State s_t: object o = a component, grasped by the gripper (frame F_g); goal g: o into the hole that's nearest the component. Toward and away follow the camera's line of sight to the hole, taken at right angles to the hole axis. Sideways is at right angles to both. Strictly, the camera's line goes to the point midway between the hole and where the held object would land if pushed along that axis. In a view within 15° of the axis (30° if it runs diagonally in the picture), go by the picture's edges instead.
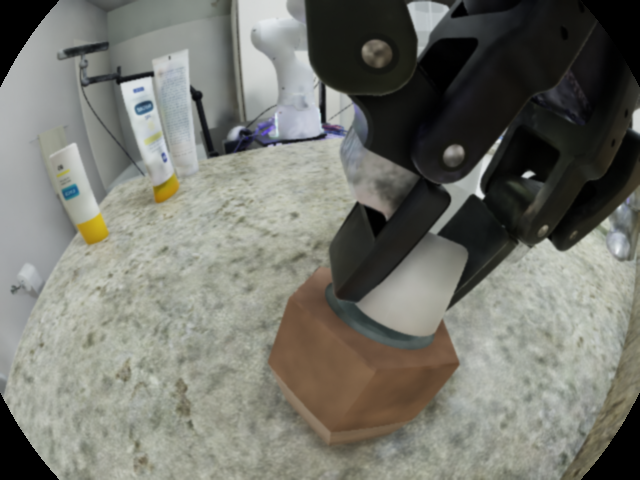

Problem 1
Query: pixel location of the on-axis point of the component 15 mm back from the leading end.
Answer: [415, 263]

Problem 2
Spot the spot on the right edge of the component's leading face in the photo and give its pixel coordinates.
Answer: [435, 329]

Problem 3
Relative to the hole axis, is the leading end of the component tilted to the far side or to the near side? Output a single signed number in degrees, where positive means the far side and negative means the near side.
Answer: -4

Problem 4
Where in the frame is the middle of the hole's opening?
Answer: [381, 309]

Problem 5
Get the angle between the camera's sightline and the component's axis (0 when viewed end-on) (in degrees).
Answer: 71

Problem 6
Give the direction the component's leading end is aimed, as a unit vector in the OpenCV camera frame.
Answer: [-0.32, 0.93, 0.17]

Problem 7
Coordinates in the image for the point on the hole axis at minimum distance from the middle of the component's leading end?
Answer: [385, 302]

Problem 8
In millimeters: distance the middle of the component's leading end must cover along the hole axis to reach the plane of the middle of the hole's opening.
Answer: 2.8 mm

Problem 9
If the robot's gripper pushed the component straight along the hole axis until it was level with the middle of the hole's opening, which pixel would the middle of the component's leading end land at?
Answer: [390, 319]

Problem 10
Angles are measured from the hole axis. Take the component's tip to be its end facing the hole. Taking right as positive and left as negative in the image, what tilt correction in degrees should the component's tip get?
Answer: -3°

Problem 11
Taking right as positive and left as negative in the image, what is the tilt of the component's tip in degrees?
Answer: 3°

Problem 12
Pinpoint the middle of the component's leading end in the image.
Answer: [394, 311]

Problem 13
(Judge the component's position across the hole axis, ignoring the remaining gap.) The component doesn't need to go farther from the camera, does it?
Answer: Yes, it does.

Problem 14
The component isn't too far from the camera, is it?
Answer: No, it isn't.
